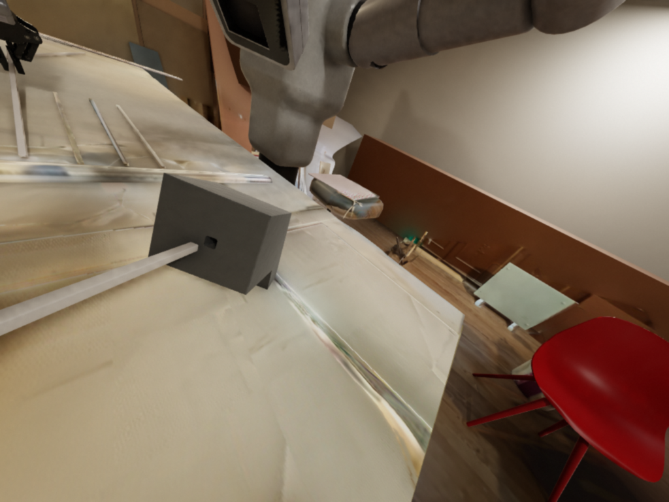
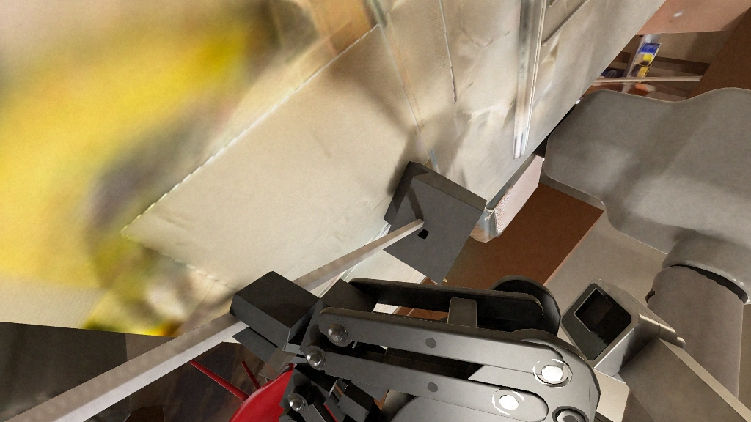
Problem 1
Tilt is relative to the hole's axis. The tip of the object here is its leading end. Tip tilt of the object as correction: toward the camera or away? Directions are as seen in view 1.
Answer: As correction, the tip should be tilted 3° away from the camera.
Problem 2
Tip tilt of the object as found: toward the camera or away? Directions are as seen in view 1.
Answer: As found, the tip is tilted 3° toward the camera.
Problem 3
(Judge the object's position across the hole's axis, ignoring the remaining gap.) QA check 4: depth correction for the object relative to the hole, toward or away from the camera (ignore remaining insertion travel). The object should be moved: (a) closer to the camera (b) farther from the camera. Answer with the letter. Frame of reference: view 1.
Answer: a
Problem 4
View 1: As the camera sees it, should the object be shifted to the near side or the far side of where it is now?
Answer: the near side
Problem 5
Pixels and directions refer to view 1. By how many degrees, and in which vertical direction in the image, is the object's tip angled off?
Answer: 4° up
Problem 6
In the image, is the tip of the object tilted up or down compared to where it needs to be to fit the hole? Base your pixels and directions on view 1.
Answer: up
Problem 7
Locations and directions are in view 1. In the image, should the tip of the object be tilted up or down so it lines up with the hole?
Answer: down
